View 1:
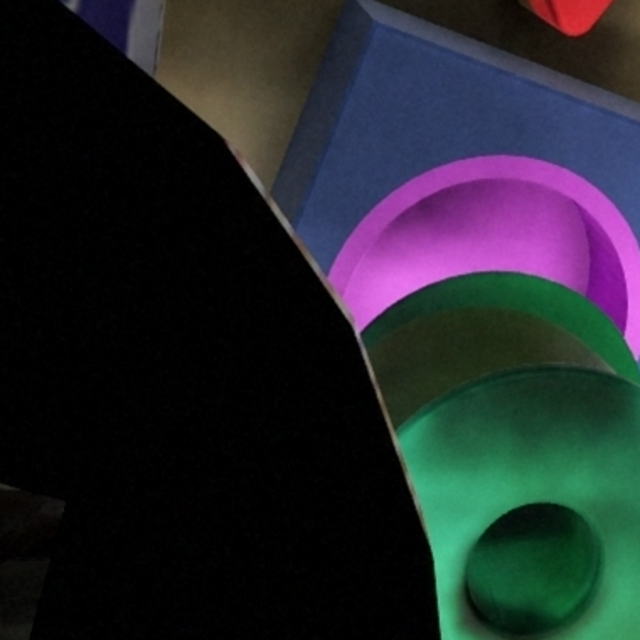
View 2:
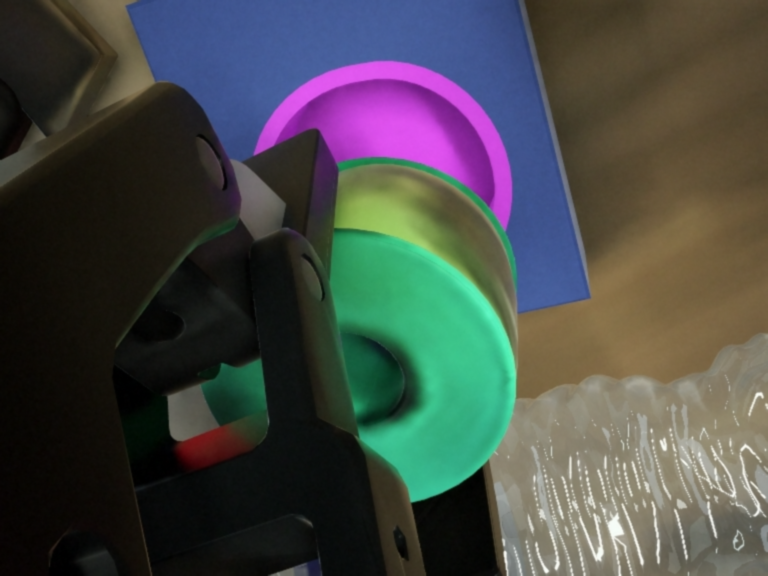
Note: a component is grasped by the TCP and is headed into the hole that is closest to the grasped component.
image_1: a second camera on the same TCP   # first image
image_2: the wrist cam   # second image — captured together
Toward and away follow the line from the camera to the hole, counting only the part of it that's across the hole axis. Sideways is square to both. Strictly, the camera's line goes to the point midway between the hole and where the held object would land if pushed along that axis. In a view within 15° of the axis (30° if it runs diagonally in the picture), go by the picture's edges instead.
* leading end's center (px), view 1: (481, 437)
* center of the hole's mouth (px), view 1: (484, 326)
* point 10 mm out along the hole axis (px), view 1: (498, 349)
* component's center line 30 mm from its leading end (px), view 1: (527, 540)
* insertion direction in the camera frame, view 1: [-0.20, -0.29, 0.94]
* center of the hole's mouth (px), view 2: (378, 192)
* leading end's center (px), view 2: (382, 280)
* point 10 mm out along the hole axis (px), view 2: (370, 206)
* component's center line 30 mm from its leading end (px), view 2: (351, 362)
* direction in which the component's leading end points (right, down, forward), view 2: [0.16, -0.43, 0.89]
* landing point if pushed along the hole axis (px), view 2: (408, 217)
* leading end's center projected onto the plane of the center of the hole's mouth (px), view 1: (433, 339)
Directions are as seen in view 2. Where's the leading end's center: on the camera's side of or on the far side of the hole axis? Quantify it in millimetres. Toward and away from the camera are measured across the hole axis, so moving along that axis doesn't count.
far side, 2 mm
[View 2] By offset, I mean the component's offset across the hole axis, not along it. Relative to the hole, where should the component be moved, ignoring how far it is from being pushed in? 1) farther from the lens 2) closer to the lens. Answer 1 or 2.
2
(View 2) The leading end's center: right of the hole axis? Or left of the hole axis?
right
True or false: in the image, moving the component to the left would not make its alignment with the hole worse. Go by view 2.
True
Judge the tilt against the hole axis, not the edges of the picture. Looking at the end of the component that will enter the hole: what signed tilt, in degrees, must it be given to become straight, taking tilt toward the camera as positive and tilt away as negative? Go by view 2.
-2°
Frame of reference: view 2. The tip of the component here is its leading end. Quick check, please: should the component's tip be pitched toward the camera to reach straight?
No
